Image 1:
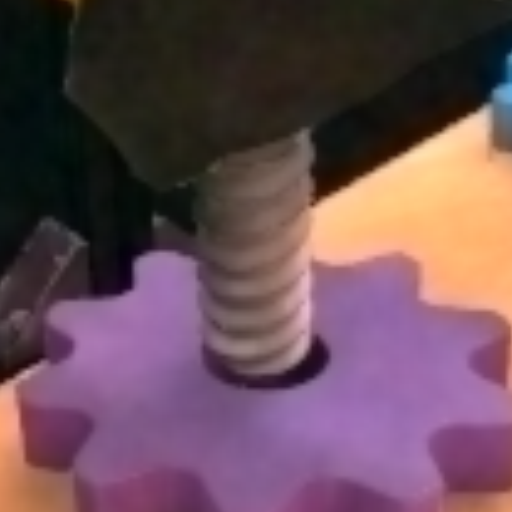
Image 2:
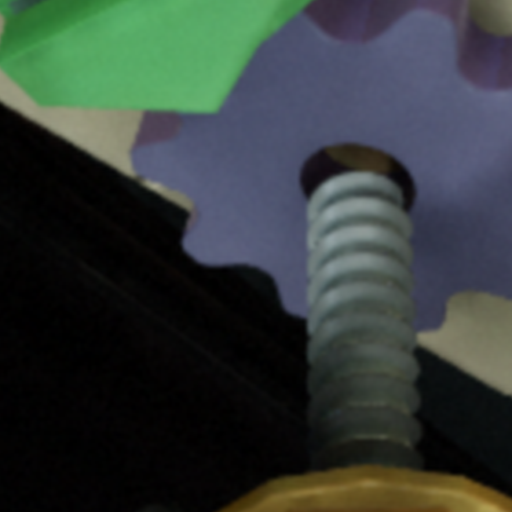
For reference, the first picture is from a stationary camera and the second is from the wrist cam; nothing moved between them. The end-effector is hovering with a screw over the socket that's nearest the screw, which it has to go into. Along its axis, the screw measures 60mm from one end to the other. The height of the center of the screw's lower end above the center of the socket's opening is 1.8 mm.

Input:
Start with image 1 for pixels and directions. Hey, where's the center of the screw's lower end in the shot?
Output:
[260, 340]

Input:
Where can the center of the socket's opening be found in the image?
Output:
[265, 354]

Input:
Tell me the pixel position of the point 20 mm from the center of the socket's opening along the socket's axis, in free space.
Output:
[260, 187]

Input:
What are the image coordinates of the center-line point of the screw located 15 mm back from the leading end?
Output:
[258, 231]

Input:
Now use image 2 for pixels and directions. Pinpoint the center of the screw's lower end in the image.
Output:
[356, 201]

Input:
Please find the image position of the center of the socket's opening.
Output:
[357, 187]

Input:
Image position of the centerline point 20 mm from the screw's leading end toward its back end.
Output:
[359, 339]

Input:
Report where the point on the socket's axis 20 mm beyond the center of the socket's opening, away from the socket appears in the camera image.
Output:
[325, 324]

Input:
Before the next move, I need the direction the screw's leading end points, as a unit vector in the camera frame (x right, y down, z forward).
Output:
[0.01, -0.84, 0.55]

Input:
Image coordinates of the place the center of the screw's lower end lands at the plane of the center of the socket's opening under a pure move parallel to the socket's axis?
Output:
[358, 190]

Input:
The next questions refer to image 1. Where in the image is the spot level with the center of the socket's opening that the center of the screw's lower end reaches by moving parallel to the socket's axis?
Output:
[261, 354]

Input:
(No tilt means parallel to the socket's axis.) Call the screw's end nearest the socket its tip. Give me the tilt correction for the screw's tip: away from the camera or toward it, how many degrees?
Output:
Toward the camera, 11°

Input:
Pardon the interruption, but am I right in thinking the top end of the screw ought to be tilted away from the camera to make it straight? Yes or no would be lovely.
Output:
Yes

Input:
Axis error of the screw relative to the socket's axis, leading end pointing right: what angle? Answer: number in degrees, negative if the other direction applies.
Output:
0

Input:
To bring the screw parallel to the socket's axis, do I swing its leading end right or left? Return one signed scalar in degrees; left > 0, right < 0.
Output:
0
